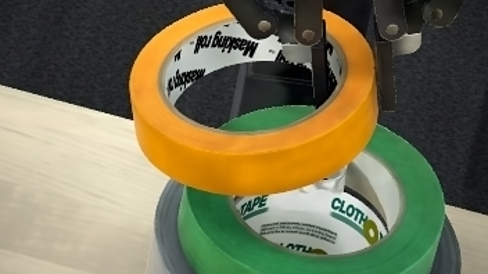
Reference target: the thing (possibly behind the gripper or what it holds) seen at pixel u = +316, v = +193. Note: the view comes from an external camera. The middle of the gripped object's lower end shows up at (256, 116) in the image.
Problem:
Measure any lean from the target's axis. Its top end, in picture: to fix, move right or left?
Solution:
right
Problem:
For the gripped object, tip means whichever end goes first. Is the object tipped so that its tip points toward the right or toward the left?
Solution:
Its tip points toward the right.
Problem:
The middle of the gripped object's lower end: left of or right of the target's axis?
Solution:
left
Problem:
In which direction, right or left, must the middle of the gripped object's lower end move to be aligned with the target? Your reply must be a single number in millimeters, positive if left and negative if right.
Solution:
-32.9
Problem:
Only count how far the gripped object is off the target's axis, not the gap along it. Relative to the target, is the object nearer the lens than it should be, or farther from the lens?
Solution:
Farther
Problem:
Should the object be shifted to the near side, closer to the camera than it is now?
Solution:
Yes
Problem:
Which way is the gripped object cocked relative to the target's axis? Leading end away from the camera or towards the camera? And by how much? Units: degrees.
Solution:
towards, 1°
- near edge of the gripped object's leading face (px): (237, 196)
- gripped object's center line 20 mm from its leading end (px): (252, 80)
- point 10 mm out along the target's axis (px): (320, 177)
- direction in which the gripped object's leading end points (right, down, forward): [0.08, 0.78, 0.62]
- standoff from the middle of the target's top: 33.8 mm
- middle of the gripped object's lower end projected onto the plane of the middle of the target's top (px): (245, 172)
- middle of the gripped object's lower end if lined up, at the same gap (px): (329, 137)
